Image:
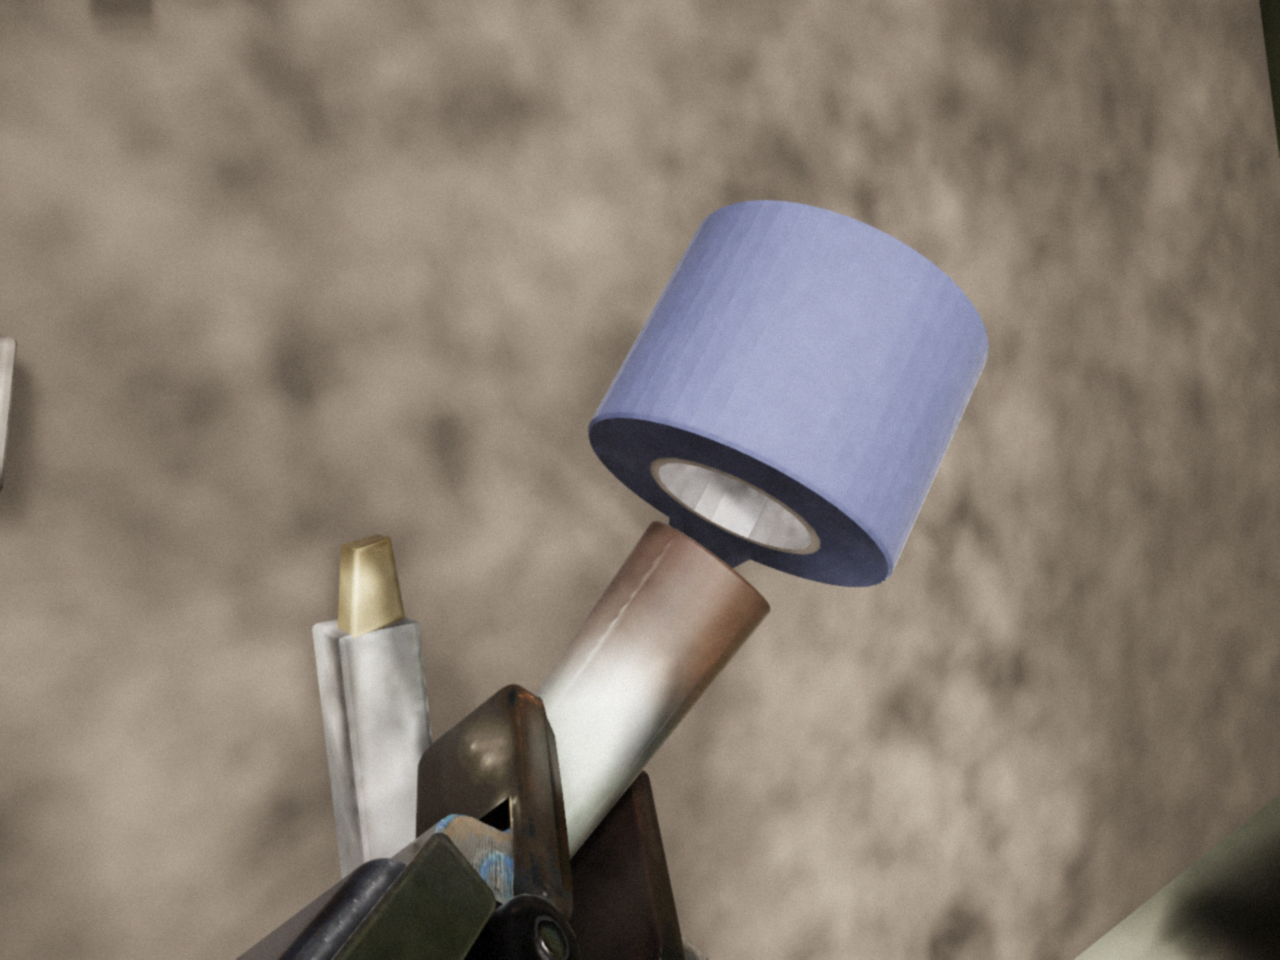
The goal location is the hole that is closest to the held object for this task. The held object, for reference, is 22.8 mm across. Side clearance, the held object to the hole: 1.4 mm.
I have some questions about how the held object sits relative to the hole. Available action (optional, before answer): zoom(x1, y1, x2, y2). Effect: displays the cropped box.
zoom(430, 360, 960, 890)
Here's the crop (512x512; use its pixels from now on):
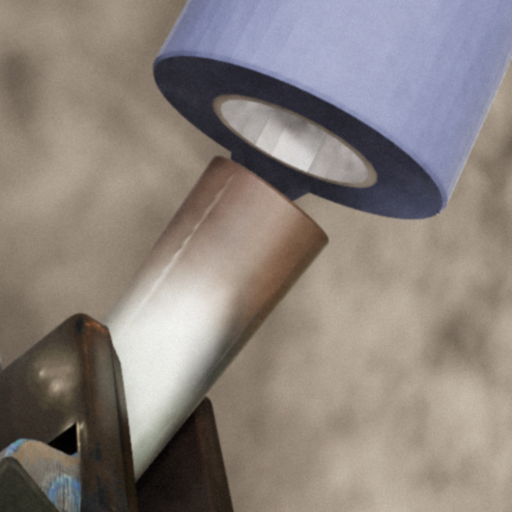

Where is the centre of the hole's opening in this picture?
[293, 142]

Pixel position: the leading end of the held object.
[272, 197]

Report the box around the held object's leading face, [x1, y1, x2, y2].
[215, 153, 330, 241]

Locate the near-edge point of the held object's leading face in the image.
[275, 187]

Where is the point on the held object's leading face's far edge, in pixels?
[269, 206]

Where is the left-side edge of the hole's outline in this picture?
[220, 106]

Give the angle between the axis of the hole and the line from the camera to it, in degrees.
73.7

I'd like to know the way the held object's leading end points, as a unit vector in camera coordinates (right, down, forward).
[0.60, -0.78, 0.15]

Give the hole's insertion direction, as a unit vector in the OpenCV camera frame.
[0.45, -0.85, 0.26]

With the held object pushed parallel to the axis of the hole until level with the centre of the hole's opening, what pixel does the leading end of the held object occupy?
[295, 152]

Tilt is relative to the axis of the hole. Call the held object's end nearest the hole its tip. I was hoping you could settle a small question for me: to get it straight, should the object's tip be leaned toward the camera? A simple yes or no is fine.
No

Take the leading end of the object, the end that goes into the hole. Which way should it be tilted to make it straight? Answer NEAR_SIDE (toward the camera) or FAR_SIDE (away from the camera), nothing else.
FAR_SIDE

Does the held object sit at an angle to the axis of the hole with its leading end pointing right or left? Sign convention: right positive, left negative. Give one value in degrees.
+10.3

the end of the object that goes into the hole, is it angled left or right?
right

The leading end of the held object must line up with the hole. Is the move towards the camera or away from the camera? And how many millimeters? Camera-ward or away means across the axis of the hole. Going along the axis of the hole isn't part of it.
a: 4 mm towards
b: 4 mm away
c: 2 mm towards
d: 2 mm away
a

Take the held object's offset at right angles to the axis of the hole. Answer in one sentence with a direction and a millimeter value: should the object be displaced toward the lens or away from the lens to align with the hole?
It should be displaced 4 mm toward the lens.

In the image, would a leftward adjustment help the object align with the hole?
Yes
